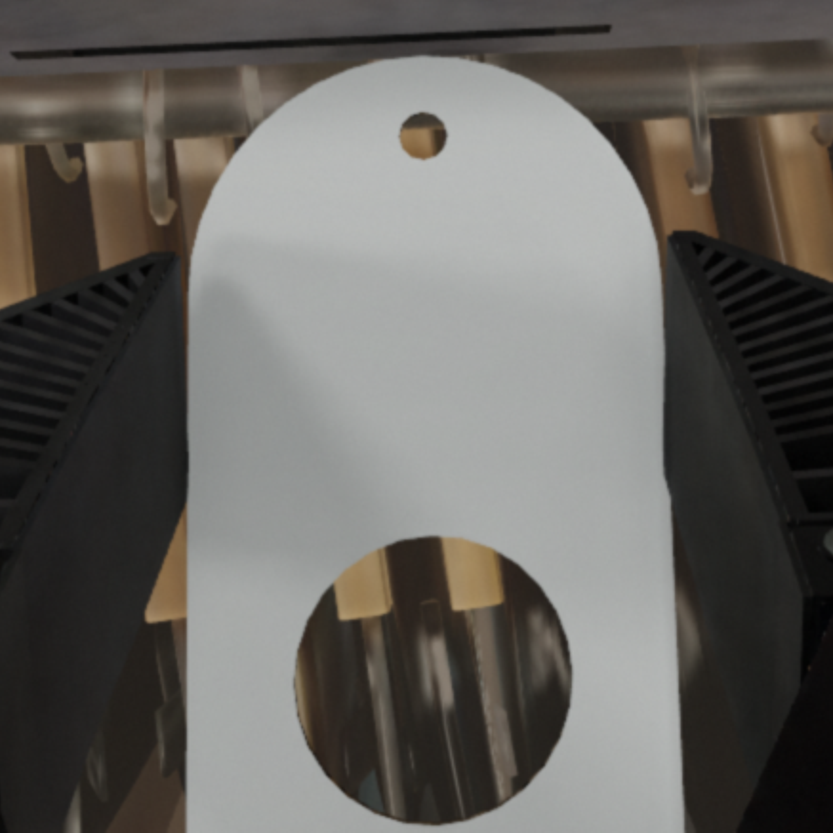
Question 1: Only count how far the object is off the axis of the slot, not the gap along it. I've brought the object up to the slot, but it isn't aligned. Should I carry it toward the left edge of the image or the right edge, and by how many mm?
The left edge, 11.4 mm
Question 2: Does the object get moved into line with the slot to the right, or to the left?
left
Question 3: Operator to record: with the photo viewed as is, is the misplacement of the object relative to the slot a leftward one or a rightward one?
Rightward
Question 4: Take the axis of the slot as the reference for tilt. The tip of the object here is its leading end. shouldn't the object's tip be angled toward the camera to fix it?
no
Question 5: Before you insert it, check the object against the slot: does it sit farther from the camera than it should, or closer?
Farther
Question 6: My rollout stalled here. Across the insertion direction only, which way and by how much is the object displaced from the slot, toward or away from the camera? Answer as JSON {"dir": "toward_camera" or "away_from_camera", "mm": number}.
{"dir": "away_from_camera", "mm": 2.3}
